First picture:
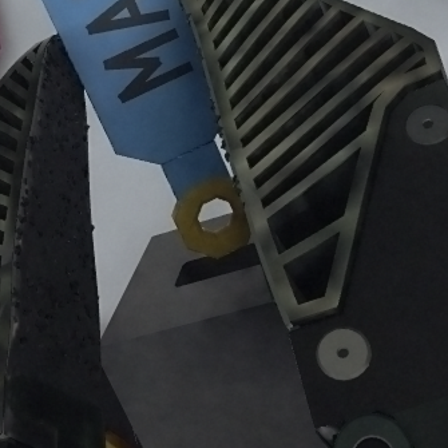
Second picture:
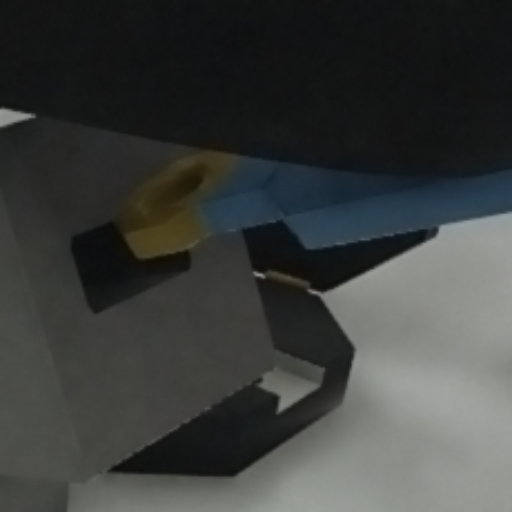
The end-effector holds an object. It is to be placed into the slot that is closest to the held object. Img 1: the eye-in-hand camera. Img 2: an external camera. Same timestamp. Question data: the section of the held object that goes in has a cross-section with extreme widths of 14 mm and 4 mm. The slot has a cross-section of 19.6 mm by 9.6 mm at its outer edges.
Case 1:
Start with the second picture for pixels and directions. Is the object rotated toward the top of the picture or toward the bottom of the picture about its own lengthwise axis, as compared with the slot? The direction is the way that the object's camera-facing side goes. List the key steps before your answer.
Across its leading end, its midline runs from [123, 202] to [141, 229]
Matched to the slot, that would run from [127, 199] to [137, 232]
So it's rolled about 23° toward the bottom of the picture
Answer: Down
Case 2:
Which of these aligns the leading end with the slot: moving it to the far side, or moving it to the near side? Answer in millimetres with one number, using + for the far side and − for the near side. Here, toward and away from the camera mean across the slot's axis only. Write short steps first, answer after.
The second picture: leading end at [132, 216], slot at [133, 254]
The first picture: leading end at [230, 248], slot at [226, 261]
Let g be the gap along the axis, d the offset away from the second picture's camera, and s the offset downward in the second picture
s ≈ -4.4 mm
In the second picture it looks 0.6 mm out along the axis: 0.75 g + 0.66 d + 0.02 s = 0.6
In the first picture it looks 1.7 mm across the axis (right is positive): -0.89 d + 0.46 s = 1.7
Solving: g = 4.6 mm, d = -4.2 mm
Answer: 4.2
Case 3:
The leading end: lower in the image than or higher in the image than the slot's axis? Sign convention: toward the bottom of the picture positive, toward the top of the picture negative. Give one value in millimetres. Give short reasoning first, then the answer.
Leading end at [132, 216], slot at [133, 254]
Gap along the axis ≈ 4.5 mm
Pushed straight in, it lands at [103, 223]
Its miss has a component of 36.7 px toward the top of the picture
Scale that way ≈ 8.26 px/mm
Offset = 36.7 / 8.26 = 4.4 mm
Answer: -4.4
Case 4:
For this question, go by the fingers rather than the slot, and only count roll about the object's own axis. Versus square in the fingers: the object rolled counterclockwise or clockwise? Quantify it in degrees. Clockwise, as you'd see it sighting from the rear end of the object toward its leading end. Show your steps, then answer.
Across its leading end, its midline runs from [123, 202] to [141, 229]
Square in the fingers, that would run from [126, 200] to [138, 232]
So it's rolled about 16° counterclockwise
Answer: 16° counterclockwise
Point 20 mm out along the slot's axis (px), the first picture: [184, 166]
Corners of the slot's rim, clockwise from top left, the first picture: [183, 262], [278, 235], [272, 260], [173, 288]
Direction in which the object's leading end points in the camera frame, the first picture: [0.39, 0.88, 0.28]
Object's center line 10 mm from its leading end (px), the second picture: [205, 196]
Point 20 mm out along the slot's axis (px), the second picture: [285, 224]
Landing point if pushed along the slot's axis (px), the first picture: [240, 270]
